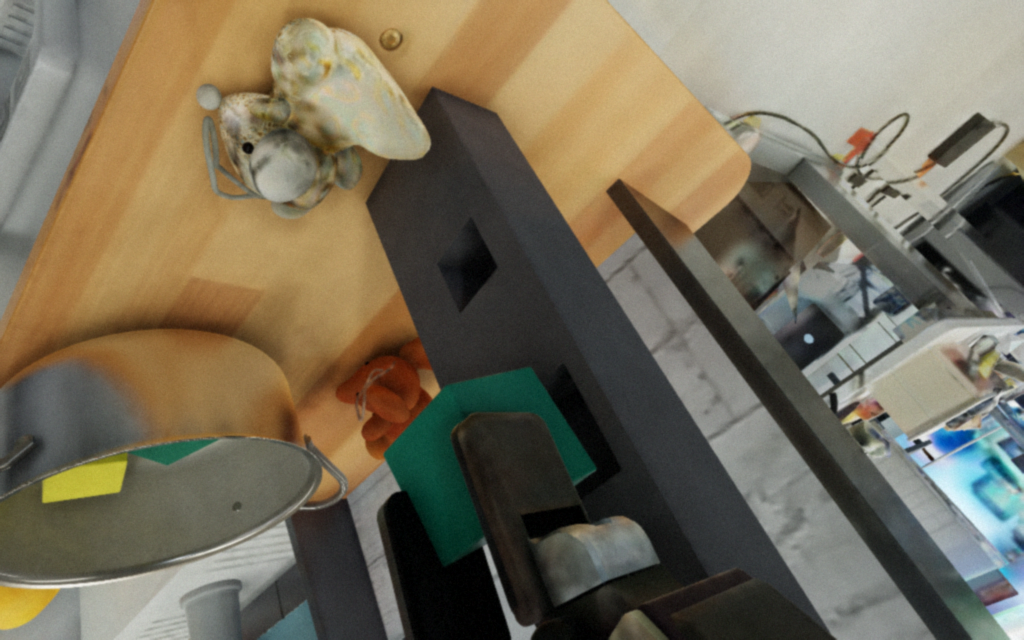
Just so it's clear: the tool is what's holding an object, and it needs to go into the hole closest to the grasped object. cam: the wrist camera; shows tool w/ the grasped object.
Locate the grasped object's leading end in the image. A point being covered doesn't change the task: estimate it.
[527, 446]
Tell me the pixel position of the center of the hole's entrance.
[553, 445]
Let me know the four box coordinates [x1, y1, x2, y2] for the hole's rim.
[498, 362, 622, 527]
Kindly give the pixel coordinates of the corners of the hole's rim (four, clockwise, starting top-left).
[498, 425], [563, 362], [622, 469], [543, 527]
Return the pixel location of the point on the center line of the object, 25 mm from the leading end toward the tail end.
[457, 473]
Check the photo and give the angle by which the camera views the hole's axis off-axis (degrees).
43°
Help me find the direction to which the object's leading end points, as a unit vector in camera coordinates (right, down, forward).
[0.63, -0.07, 0.77]
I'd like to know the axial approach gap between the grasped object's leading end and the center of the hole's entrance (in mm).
9.0 mm
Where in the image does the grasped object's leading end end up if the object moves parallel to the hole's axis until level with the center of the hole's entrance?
[551, 443]
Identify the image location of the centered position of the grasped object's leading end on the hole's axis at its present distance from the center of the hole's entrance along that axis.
[529, 448]
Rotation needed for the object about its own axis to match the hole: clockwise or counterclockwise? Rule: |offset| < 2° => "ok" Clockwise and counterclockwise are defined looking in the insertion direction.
ok
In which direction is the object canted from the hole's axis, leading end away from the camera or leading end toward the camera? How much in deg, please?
Away, 5°
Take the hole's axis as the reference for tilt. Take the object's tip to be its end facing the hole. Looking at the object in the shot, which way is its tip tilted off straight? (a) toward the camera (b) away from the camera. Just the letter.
b
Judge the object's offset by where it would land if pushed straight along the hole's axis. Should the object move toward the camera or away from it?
toward
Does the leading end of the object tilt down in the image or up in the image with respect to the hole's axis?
Up
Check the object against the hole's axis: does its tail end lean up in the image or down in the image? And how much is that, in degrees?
Down, 9°
